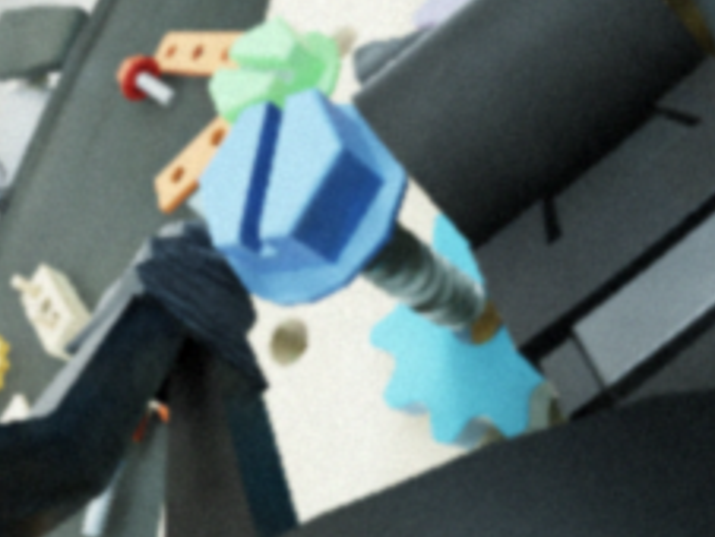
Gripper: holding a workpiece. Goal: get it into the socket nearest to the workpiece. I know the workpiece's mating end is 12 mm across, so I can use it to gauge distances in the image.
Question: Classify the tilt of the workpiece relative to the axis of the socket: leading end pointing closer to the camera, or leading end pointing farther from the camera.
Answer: farther
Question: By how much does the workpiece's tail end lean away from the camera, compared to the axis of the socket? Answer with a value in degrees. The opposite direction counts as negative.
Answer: -2
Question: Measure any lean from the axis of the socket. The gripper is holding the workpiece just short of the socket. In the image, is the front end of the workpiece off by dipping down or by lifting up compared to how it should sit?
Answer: down
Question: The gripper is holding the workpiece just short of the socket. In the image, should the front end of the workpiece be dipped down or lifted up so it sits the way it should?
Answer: up
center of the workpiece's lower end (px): [462, 304]
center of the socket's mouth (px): [477, 313]
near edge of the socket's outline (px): [502, 327]
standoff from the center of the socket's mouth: 5.7 mm
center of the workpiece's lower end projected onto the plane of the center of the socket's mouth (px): [477, 313]
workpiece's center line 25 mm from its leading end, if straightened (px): [387, 261]
